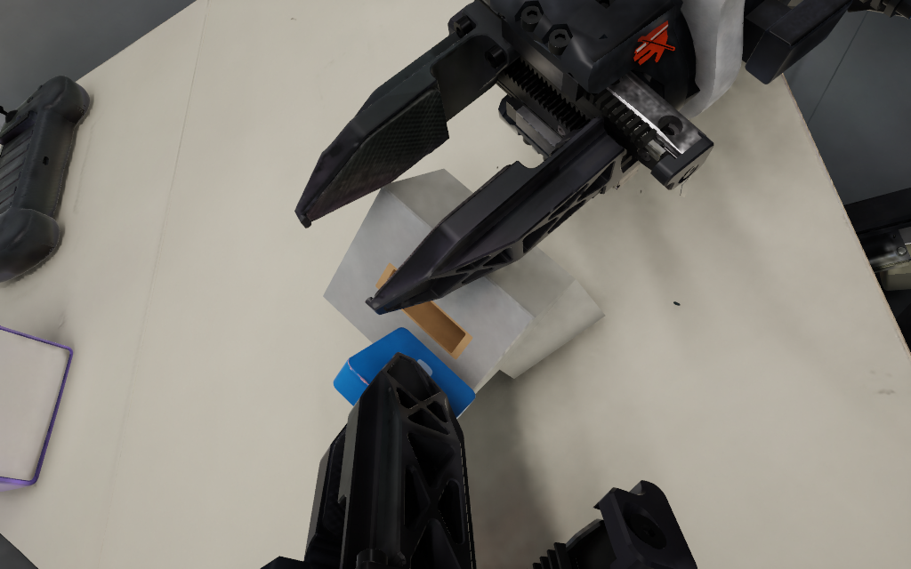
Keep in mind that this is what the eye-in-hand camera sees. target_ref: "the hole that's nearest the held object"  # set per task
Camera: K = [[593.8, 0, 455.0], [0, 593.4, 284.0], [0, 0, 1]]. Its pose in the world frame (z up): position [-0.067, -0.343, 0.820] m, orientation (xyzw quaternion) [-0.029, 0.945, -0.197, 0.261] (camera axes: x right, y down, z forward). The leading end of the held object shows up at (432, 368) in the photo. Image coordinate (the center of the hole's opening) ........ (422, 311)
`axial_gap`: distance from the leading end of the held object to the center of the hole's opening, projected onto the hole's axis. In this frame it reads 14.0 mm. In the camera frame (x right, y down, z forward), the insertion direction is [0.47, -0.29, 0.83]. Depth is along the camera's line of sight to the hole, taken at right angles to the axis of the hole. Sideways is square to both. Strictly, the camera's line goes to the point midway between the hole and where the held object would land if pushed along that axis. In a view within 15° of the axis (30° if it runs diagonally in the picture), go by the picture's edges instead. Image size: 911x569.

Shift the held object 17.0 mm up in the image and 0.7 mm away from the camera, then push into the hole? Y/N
No. Tilt the held object's tail end 4° away from the camera, pivoting on its leading end. Then make that move, and guide it straight in.
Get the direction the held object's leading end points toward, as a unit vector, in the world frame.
[0.06, -0.60, -0.80]
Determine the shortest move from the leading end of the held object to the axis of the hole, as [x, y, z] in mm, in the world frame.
[9.0, -11.1, 9.3]
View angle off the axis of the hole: 38°
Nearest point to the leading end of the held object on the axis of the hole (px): (399, 325)
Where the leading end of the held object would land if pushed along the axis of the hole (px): (453, 351)
